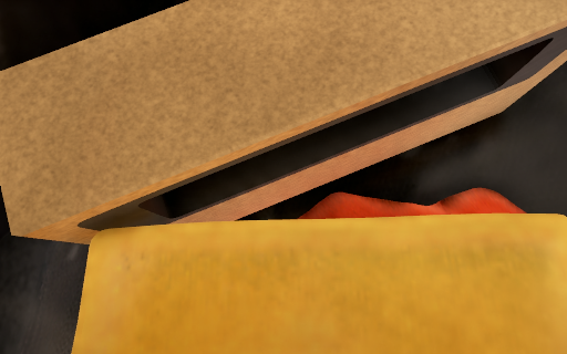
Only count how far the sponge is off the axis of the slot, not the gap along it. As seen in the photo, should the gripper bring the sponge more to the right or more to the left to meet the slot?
It should bring it more to the right.
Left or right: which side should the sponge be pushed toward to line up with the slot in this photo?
right
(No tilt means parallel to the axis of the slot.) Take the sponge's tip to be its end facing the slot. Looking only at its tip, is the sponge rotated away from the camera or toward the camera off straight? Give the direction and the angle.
Away from the camera, 14°
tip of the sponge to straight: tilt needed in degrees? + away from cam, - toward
-14°
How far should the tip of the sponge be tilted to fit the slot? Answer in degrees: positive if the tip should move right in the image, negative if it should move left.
-19°
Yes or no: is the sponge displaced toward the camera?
Yes
